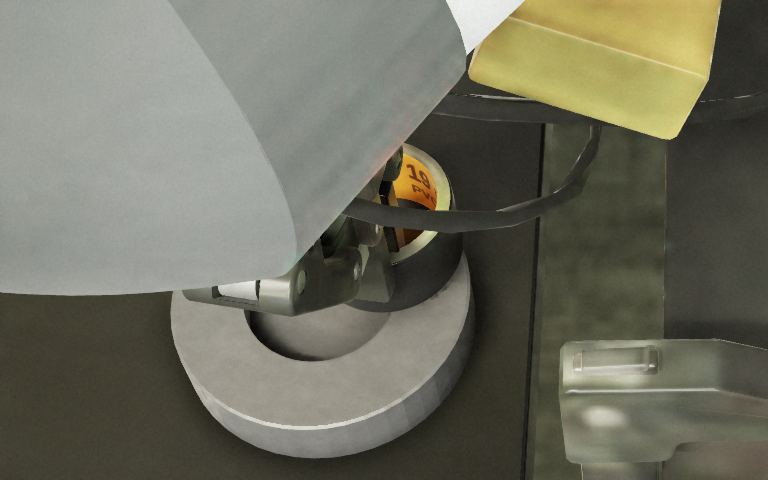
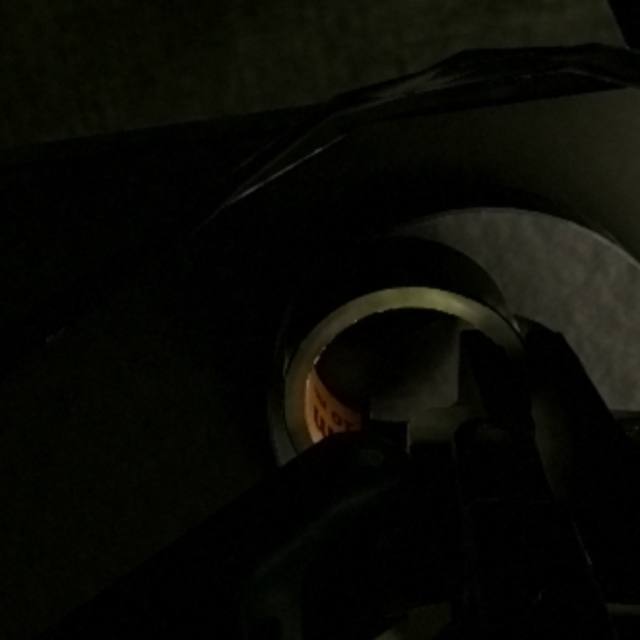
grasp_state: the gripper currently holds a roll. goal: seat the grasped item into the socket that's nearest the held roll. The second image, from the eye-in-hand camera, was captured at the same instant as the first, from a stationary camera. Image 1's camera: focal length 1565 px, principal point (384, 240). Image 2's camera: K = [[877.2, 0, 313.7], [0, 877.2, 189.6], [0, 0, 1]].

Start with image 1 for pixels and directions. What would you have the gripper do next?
Move the roll 24.1 mm to the left and 7.8 mm toward the viewer. Then push it straight in.
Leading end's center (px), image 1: (387, 248)
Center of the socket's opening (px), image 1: (318, 292)
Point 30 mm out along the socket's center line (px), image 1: (301, 238)
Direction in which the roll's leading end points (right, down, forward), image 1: [0.16, 0.56, 0.81]
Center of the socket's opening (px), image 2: (480, 413)
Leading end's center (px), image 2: (398, 341)
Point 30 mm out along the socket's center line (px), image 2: (505, 495)
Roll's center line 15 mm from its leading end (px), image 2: (403, 375)
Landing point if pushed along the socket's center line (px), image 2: (398, 338)
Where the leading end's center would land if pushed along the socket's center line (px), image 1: (388, 251)
